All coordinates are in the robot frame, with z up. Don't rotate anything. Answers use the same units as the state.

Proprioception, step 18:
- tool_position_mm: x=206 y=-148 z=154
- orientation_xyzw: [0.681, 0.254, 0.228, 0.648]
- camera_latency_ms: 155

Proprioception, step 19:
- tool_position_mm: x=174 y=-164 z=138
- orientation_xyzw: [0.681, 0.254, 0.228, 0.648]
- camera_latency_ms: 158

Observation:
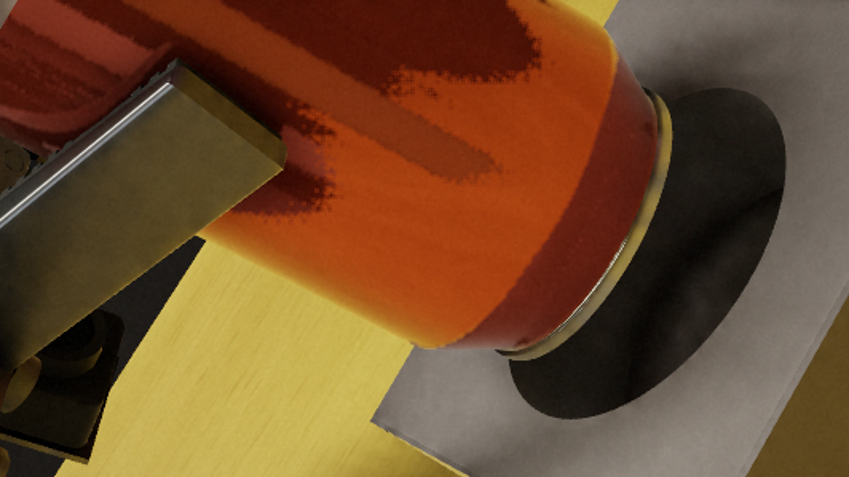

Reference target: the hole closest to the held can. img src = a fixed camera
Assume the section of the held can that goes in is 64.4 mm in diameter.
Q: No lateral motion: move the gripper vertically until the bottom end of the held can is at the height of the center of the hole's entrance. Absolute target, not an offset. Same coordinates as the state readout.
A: x=174 y=-164 z=128
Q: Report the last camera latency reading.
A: 158 ms
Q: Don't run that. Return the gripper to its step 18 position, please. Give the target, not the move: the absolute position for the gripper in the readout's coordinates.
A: x=206 y=-148 z=154
